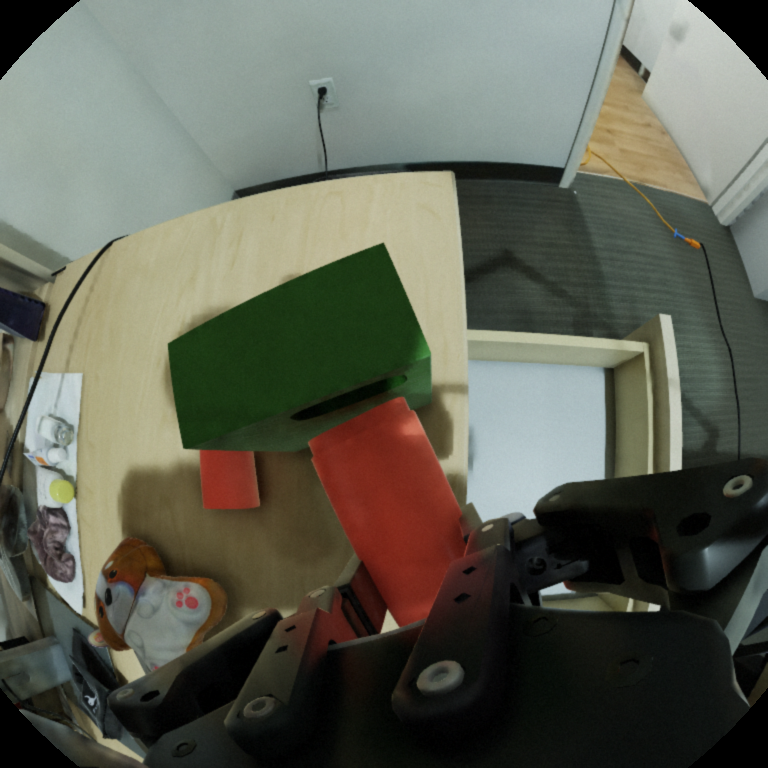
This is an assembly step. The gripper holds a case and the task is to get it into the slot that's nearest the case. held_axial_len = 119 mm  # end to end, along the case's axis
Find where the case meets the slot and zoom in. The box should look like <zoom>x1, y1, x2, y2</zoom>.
<zoom>190, 260, 580, 650</zoom>
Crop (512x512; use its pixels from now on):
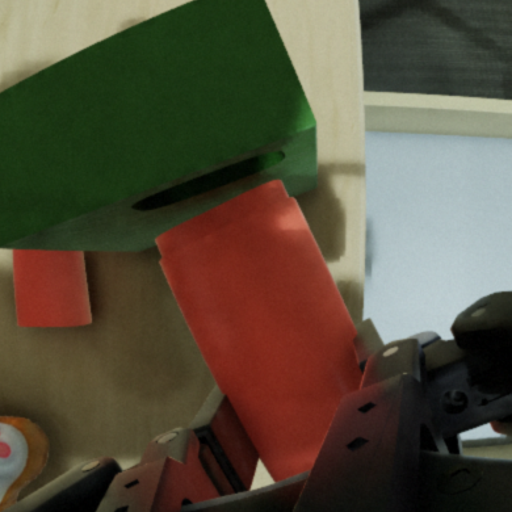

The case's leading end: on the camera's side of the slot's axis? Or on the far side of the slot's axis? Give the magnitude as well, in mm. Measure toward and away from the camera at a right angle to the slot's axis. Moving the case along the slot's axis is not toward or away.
10.7 mm to the far side

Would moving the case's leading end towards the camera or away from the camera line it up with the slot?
Towards
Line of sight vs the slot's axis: 78°
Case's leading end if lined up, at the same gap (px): (215, 206)
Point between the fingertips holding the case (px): (306, 381)

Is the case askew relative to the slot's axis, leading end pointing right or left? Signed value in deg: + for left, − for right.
6
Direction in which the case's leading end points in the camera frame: [-0.42, -0.87, 0.24]
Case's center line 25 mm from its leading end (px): (255, 291)
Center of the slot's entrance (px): (208, 183)
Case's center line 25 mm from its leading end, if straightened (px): (246, 294)
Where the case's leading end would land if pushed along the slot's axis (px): (211, 190)
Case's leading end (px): (218, 211)
